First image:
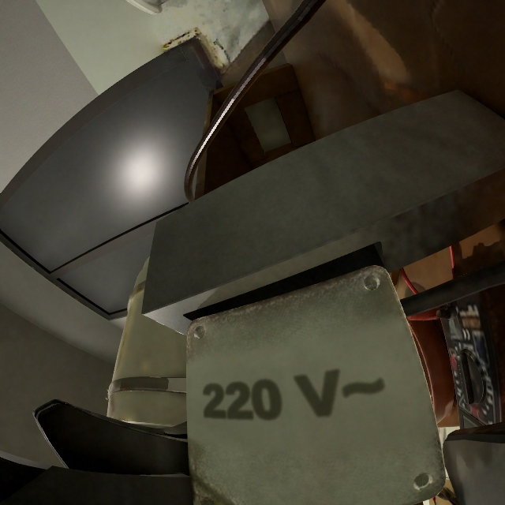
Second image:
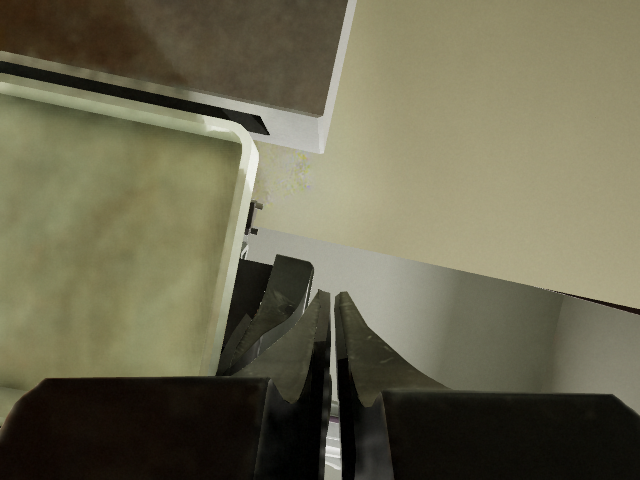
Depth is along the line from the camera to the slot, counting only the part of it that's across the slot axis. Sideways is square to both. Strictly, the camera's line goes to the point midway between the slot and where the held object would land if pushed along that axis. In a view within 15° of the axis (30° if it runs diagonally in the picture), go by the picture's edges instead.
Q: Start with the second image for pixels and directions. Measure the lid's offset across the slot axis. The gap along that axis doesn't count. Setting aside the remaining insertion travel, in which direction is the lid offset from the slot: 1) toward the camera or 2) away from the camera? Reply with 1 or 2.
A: 1
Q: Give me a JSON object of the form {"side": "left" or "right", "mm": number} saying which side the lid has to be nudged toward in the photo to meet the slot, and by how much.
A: {"side": "right", "mm": 1.1}
